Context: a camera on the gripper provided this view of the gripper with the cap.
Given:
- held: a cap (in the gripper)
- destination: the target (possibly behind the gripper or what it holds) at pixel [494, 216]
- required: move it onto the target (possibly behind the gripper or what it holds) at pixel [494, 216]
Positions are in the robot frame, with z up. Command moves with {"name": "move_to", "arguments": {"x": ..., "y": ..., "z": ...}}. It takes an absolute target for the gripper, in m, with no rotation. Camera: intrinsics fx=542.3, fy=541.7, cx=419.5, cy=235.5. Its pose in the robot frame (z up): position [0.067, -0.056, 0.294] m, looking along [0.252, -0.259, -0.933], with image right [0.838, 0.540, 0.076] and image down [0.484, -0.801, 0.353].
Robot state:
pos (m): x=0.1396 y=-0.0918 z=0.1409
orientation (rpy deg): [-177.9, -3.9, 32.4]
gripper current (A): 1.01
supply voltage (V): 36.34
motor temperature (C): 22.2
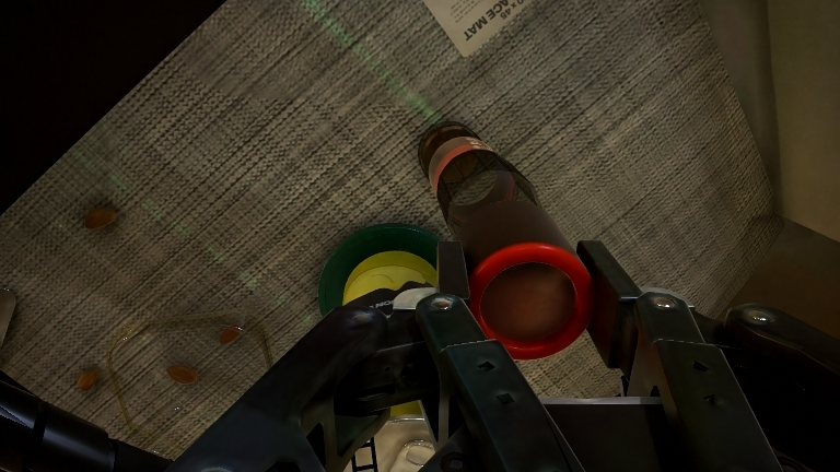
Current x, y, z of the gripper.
x=0.1396 y=-0.0918 z=0.1409
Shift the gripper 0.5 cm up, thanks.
{"name": "move_to", "arguments": {"x": 0.1396, "y": -0.0918, "z": 0.1459}}
